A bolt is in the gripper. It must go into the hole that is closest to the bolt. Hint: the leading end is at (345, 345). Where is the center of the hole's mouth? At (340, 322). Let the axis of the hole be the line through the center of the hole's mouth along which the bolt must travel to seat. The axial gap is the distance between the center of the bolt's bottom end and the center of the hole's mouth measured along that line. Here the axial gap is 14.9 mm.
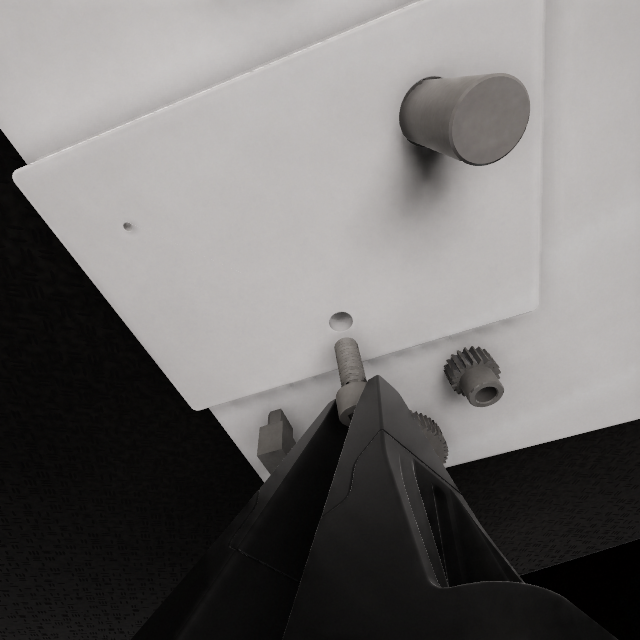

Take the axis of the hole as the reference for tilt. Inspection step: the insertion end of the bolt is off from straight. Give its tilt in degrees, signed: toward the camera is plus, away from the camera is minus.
10.0°

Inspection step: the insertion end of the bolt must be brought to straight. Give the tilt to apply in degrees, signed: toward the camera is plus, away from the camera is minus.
-10.0°

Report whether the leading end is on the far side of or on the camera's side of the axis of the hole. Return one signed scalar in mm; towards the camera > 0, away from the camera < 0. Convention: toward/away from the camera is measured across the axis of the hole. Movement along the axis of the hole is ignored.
0.0

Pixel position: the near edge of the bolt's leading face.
(344, 337)

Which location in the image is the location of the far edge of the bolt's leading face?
(347, 353)

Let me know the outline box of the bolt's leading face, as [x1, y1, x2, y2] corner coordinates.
[334, 337, 357, 353]

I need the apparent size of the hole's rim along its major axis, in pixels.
23 px

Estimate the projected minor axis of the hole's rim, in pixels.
19 px

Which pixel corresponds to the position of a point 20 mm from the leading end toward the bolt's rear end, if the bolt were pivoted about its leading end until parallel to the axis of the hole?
(354, 385)

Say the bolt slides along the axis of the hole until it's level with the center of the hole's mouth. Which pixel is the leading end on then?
(340, 322)
